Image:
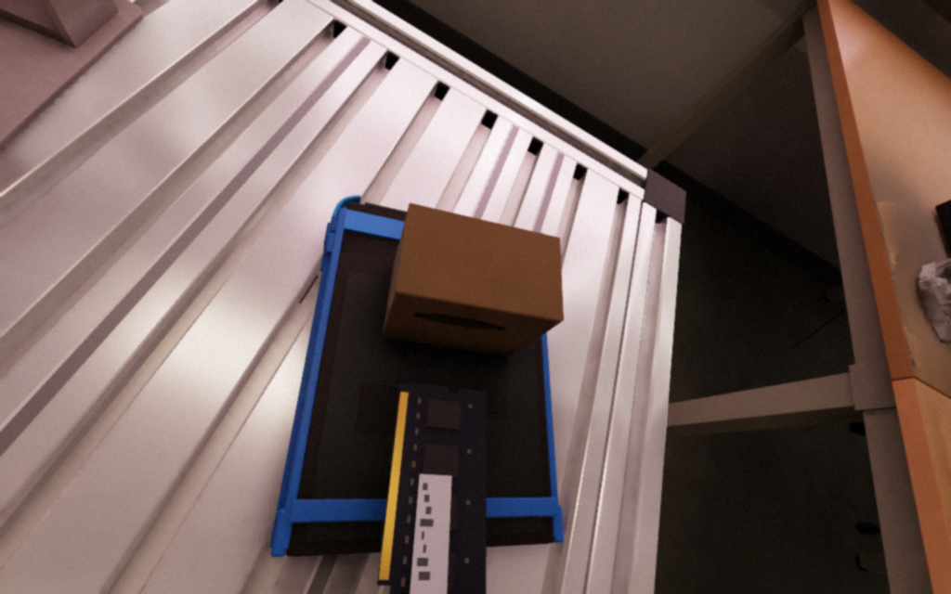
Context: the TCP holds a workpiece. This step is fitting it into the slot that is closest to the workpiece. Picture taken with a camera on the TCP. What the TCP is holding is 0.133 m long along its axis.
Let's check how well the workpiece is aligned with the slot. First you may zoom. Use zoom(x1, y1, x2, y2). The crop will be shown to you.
zoom(210, 114, 690, 594)
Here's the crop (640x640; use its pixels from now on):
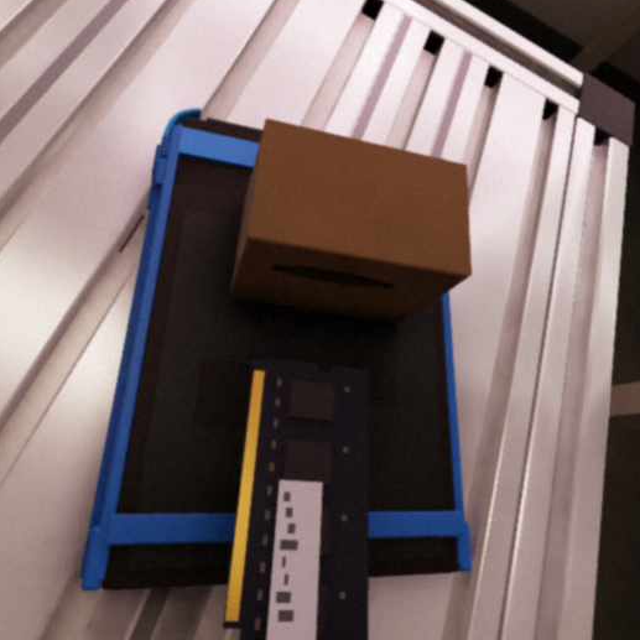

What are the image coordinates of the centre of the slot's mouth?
[334, 277]

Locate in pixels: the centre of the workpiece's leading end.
[312, 364]

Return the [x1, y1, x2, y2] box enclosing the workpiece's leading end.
[254, 356, 368, 371]

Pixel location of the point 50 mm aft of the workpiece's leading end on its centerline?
[299, 596]

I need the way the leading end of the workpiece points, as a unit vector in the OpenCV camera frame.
[0.02, -0.85, 0.52]

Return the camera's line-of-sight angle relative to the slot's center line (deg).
68°

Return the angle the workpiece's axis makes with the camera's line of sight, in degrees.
72°

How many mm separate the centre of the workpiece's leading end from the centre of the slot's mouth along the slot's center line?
25 mm

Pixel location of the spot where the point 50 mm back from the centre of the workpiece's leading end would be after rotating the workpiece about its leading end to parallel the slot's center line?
[292, 593]

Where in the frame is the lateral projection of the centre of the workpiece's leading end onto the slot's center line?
[328, 366]

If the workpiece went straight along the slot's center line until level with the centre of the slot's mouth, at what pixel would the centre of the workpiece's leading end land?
[320, 273]

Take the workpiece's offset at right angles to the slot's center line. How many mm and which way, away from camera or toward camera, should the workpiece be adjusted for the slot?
2 mm away from the camera.

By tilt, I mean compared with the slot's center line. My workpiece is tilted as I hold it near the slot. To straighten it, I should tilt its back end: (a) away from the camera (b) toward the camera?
a

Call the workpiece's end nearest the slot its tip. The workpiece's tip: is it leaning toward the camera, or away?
away

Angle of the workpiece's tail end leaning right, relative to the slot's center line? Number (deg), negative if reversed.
+2

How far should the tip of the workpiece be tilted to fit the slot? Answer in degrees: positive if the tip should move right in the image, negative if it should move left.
+2°

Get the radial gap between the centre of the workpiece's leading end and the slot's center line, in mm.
4 mm
